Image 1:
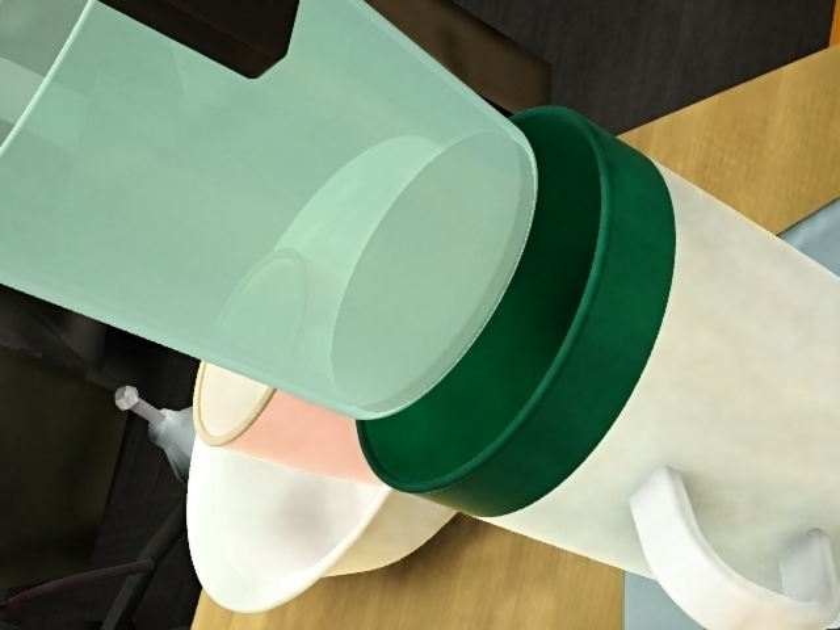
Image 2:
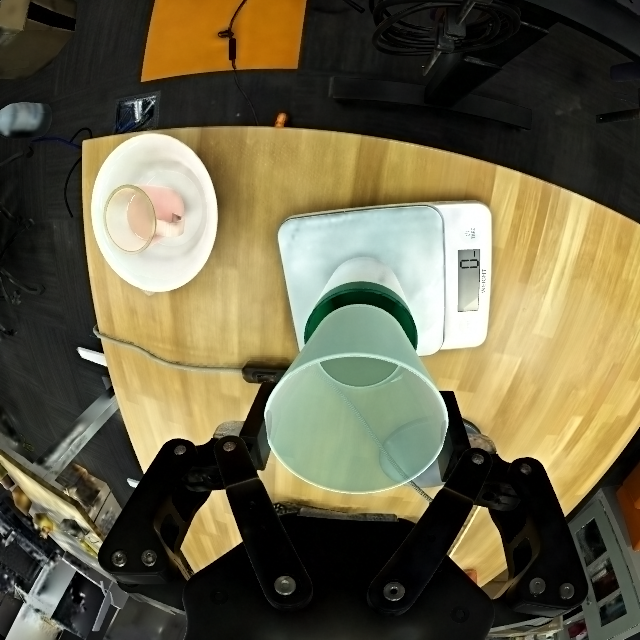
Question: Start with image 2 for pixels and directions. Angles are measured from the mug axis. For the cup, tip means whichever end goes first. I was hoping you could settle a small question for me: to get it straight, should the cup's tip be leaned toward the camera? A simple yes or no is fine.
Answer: Yes
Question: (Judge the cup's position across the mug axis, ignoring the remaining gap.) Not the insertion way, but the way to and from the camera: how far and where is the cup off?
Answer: 1.0 mm too close to the camera
